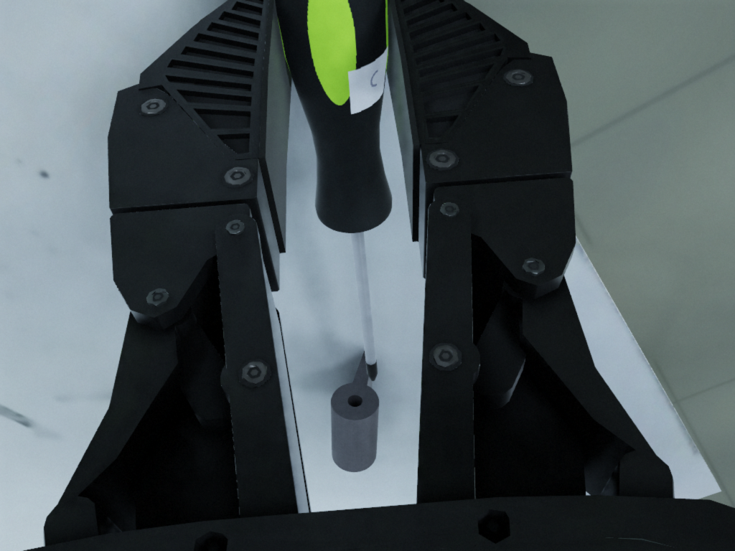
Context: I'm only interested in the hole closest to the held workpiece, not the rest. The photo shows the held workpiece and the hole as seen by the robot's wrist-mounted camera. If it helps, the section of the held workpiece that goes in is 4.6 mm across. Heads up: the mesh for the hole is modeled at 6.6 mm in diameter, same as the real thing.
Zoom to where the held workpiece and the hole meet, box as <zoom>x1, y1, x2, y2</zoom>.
<zoom>310, 310, 430, 430</zoom>
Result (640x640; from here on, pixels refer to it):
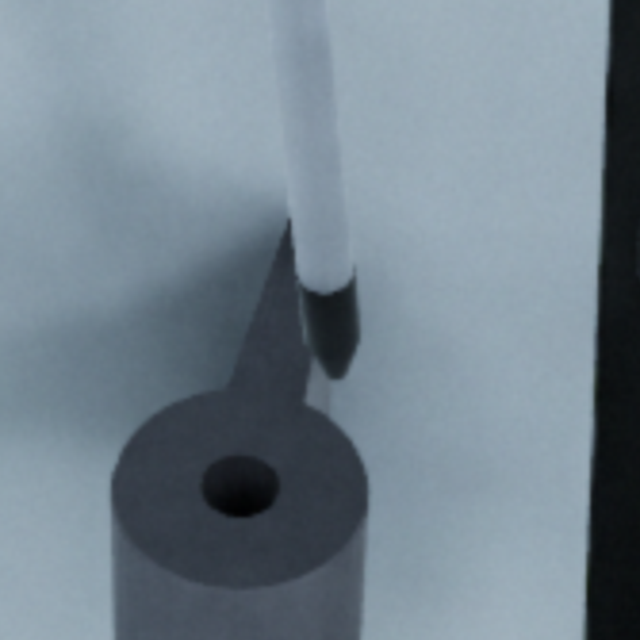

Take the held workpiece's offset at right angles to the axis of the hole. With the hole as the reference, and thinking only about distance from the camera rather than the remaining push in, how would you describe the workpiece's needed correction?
Further from the camera

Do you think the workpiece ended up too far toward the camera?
Yes

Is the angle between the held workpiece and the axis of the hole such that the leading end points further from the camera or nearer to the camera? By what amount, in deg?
Further, 9°

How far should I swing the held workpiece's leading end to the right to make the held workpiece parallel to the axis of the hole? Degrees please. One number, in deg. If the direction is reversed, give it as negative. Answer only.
-5

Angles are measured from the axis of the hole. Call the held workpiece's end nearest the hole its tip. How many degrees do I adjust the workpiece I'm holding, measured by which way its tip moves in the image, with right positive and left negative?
-5°

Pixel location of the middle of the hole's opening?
(240, 486)

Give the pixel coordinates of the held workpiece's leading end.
(336, 373)

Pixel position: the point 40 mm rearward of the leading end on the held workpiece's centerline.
(304, 74)

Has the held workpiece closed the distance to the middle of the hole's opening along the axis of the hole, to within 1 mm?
No

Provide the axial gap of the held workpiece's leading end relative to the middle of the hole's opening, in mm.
16.5 mm

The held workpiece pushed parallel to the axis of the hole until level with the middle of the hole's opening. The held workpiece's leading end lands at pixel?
(331, 505)

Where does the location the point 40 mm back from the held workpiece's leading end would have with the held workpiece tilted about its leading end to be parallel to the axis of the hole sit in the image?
(352, 6)
